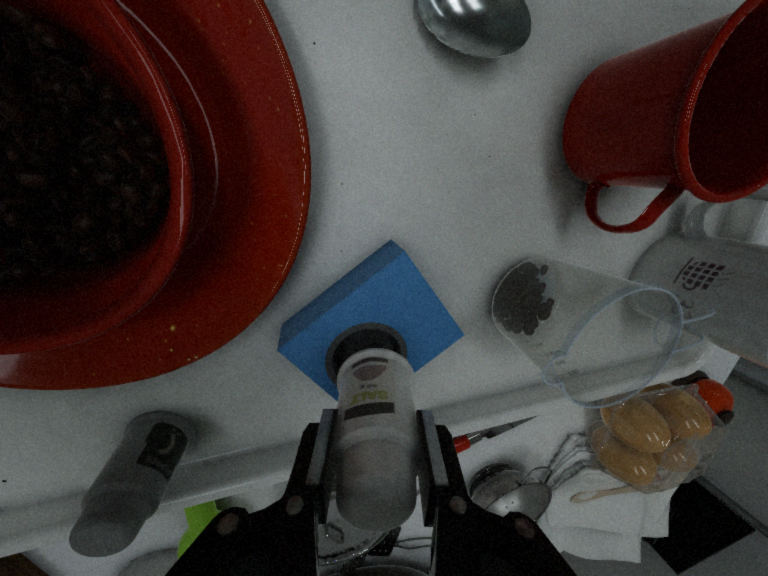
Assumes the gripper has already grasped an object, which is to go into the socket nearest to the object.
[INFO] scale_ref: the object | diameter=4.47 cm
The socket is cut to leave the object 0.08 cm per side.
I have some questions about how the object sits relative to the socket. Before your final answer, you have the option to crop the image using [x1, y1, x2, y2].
[190, 230, 490, 530]
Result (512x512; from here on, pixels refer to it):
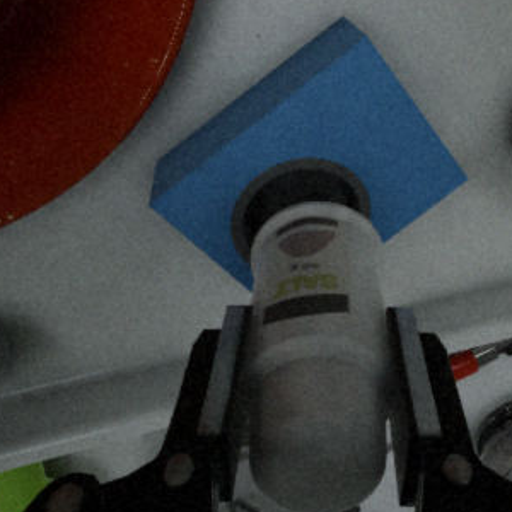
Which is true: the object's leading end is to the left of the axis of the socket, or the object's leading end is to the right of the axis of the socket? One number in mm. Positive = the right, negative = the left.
+1
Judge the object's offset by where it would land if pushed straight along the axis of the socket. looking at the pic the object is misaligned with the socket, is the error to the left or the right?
to the right
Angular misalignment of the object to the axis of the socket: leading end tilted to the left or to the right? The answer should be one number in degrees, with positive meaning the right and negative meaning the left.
+11
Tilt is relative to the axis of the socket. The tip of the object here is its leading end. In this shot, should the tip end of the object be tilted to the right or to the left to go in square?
It should be tilted to the left.
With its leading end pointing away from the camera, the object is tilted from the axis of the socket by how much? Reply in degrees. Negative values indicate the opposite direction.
+3
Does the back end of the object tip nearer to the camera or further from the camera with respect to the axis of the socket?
nearer
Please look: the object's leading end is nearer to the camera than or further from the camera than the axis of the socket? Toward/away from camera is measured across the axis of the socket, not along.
nearer
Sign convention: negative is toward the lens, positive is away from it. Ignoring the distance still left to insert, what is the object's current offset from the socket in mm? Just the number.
-4
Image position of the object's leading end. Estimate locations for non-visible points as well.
(317, 256)
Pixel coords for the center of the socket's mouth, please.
(302, 221)
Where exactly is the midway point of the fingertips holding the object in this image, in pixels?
(317, 330)
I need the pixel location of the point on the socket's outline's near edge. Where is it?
(287, 171)
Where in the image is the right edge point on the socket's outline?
(358, 202)
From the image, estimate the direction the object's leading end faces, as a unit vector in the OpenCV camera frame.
[-0.03, -0.36, 0.93]
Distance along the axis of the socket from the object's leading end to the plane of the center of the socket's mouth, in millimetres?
27 mm
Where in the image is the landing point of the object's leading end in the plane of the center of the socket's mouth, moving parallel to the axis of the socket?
(303, 211)
